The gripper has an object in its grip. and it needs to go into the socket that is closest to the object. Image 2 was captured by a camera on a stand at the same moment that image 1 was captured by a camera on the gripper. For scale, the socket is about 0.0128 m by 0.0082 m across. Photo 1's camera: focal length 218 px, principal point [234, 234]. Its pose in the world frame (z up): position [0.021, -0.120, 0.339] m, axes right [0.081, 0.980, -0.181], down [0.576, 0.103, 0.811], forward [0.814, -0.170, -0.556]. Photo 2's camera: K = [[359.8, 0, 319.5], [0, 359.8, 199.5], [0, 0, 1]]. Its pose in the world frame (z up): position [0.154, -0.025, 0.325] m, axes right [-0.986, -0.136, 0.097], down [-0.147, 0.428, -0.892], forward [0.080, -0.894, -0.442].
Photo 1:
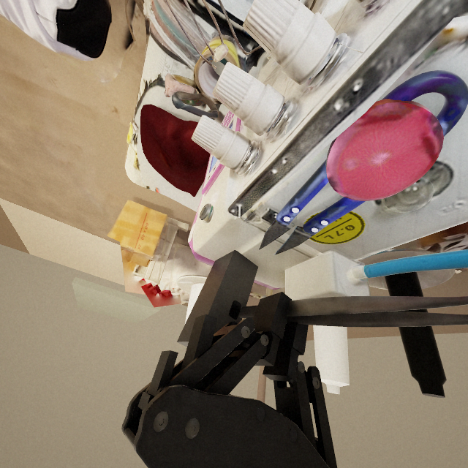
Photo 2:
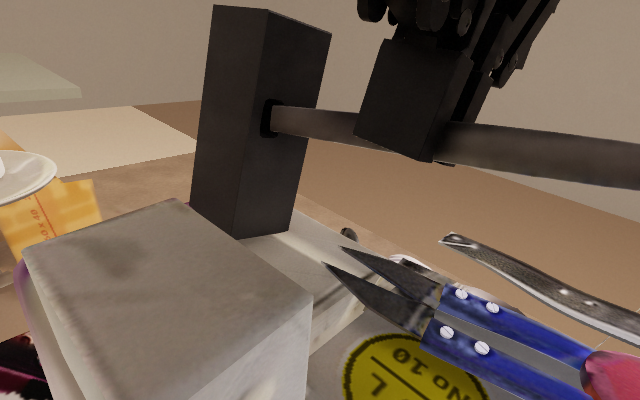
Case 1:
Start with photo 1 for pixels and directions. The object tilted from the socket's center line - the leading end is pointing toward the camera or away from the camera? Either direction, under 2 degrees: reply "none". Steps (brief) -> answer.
If it were straight, the object would be seen about 37° from end-on
It's seen about 28° from end-on
Its tail end leans 37 - 28 = 9° toward the camera, so its leading end points away from the camera
Answer: away
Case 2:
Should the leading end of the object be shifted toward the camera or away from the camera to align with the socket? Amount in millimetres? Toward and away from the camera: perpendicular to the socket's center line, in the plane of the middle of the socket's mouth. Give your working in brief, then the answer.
Photo 1: leading end at [241, 312], socket at [235, 309]
Photo 2: leading end at [273, 118], socket at [271, 119]
Let g be the gap along the axis, d the offset away from photo 1's camera, and s the offset downward in photo 1
s ≈ 2.6 mm
In photo 1 it looks 4.0 mm out along the axis: 0.59 g + 0.81 d - 0.01 s = 4.0
In photo 2 it looks 0.5 mm out along the axis: 0.62 g - 0.52 d - 0.59 s = 0.5
Solving: g = 4.6 mm, d = 1.6 mm
Answer: toward, 1.6 mm
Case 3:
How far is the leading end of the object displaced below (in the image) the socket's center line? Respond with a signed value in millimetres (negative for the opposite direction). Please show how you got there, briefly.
Leading end at [241, 312], socket at [235, 309]
Gap along the axis ≈ 4.7 mm
Pushed straight in, it lands at [237, 313]
Its miss has a component of 3.8 px down in the image
Scale that way ≈ 1.45 px/mm
Offset = 3.8 / 1.45 = 2.6 mm
Answer: +2.6
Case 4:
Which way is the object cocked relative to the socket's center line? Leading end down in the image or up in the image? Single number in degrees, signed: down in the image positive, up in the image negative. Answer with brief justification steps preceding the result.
Leading end at [241, 312]
50 mm back along its center line: [286, 311]
If it were straight, that would be at [295, 302]
The difference has a component of 7.5 px down in the image
At about 2.0 px/mm, that's 7.5 / 2.0 = 3.8 mm
Its tail end leans asin(3.8 / 50) = 4° that way, so its leading end points up in the image
Answer: -4
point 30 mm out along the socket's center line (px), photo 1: [262, 303]
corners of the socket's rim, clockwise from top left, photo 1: [233, 298], [242, 304], [236, 320], [228, 315]
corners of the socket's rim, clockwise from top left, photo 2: [265, 97], [285, 100], [277, 138], [258, 137]
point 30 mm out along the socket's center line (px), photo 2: [335, 145]
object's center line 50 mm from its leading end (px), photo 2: [421, 138]
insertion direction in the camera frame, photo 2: [-0.67, -0.39, 0.64]
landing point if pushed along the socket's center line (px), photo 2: [265, 114]
